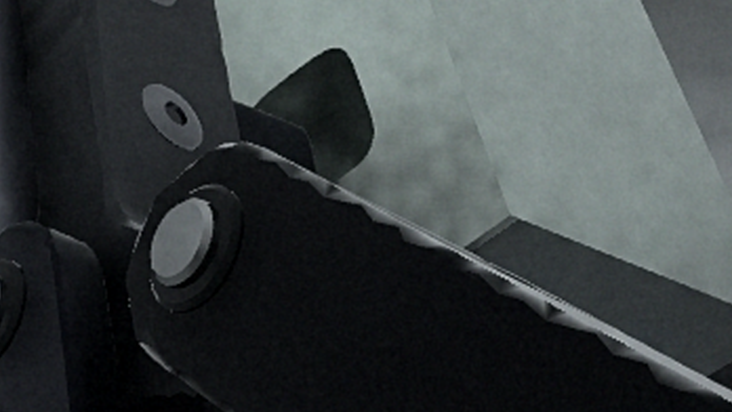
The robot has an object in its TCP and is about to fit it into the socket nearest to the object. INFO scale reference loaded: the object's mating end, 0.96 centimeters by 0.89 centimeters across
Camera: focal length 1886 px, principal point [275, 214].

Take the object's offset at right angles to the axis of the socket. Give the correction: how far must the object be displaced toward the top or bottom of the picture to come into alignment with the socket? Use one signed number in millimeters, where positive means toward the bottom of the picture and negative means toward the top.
-5.1 mm

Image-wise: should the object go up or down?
Up

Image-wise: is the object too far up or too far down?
Too far down

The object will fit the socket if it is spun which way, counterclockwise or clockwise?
counterclockwise

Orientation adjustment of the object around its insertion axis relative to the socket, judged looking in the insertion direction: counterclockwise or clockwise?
counterclockwise

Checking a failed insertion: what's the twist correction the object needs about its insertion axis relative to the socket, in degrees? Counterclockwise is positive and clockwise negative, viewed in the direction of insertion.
10.0°
